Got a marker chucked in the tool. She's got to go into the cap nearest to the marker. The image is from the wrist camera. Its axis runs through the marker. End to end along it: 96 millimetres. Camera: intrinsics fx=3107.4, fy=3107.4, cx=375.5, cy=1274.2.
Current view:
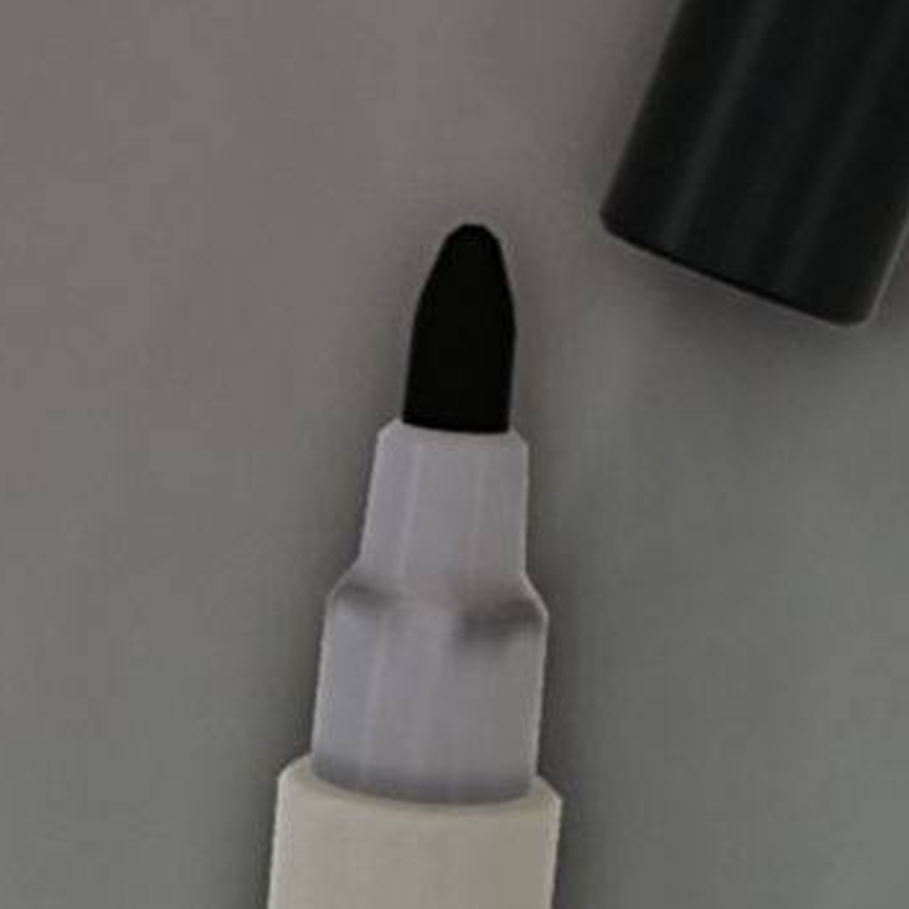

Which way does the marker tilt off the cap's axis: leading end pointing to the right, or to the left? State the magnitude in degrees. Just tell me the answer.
15° left
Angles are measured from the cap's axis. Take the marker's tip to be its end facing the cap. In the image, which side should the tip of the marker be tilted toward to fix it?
Right
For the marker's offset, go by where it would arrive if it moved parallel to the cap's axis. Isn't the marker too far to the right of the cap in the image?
No
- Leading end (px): [473, 224]
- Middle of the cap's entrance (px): [729, 277]
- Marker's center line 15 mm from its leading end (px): [434, 645]
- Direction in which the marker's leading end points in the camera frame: [0.09, -0.92, -0.38]
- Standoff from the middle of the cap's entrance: 1.3 mm
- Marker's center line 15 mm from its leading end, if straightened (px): [331, 622]
